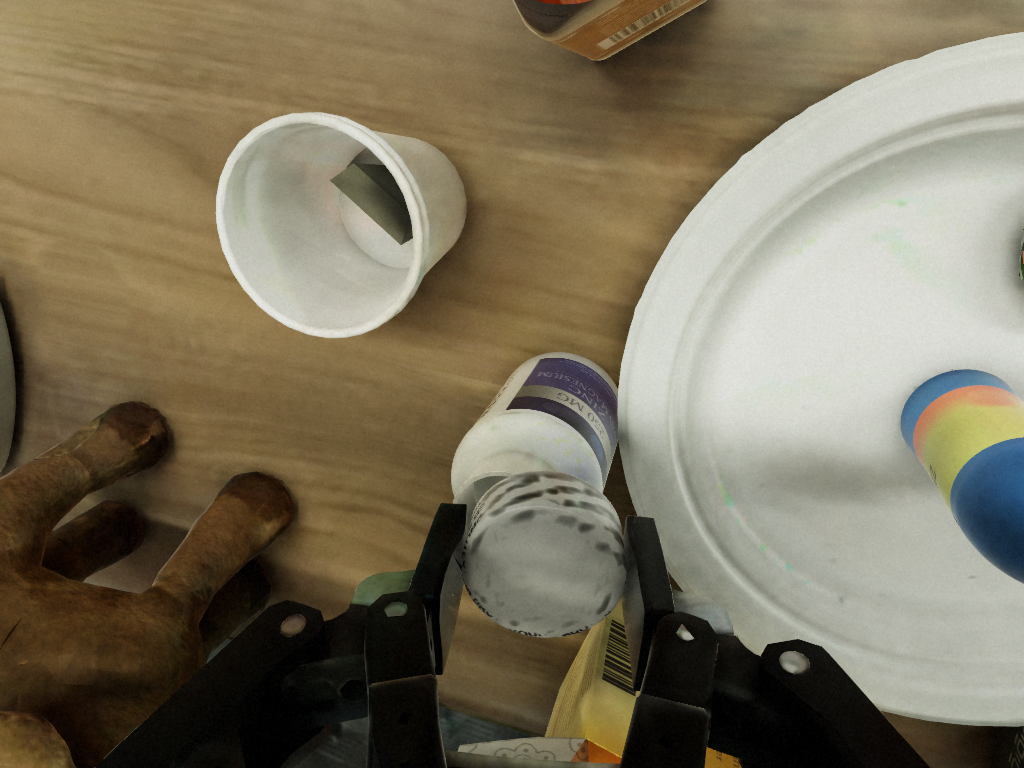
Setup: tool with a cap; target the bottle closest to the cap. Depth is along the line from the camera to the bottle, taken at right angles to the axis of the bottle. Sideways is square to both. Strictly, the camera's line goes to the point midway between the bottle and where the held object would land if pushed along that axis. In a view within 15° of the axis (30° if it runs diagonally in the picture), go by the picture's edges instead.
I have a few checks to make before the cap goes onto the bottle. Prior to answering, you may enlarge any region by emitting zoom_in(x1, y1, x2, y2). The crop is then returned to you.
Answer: zoom_in(360, 360, 740, 740)
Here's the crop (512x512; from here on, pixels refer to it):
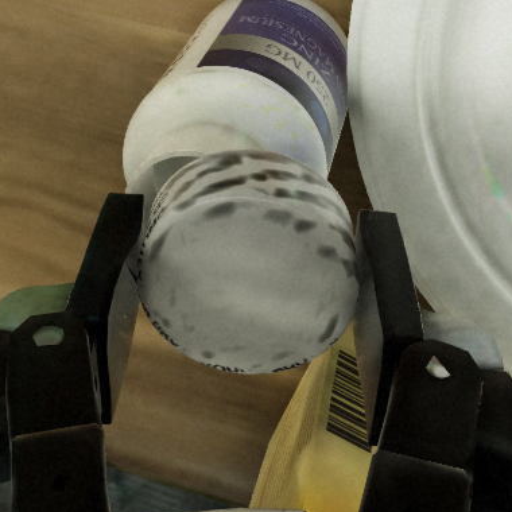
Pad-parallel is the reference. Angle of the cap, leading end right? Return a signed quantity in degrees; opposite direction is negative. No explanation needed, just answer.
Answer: 1
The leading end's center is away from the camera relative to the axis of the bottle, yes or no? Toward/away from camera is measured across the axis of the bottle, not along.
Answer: No
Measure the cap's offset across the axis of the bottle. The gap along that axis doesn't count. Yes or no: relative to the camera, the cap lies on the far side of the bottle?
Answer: No
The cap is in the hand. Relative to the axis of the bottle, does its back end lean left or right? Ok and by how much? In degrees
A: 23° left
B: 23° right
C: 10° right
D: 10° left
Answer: C
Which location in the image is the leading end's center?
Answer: (250, 232)
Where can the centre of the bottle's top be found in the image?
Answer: (196, 219)
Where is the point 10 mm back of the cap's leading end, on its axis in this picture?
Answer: (247, 264)
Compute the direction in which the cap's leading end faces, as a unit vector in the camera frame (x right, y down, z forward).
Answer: [0.09, -0.38, 0.92]
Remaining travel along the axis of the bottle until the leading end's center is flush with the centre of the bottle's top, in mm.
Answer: 6.7 mm
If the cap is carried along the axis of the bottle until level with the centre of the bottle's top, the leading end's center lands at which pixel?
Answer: (257, 214)
